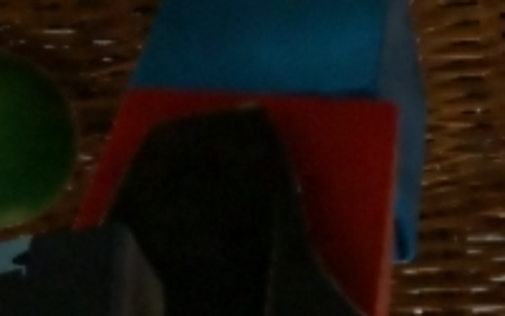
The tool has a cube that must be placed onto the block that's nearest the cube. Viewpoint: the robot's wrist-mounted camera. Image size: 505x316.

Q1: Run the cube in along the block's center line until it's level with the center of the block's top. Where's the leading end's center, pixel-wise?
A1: (271, 180)
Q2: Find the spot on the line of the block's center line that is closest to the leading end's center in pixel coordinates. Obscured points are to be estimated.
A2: (273, 197)
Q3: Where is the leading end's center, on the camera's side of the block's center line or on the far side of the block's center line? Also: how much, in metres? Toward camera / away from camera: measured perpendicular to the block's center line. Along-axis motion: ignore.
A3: Camera's side, 0.0031 m
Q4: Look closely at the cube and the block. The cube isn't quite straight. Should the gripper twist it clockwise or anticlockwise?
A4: anticlockwise
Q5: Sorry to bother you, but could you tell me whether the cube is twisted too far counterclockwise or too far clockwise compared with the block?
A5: Clockwise
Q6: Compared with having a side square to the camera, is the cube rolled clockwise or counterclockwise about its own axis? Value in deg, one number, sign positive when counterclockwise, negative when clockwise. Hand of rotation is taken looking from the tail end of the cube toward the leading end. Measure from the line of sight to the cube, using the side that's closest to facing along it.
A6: 13
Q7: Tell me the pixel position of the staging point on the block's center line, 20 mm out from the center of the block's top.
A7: (258, 269)
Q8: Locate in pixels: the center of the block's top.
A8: (275, 191)
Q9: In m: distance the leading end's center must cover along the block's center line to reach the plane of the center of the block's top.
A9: 0.0015 m
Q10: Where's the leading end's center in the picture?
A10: (270, 185)
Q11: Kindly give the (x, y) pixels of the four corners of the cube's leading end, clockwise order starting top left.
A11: (127, 83), (399, 98), (392, 272), (168, 253)
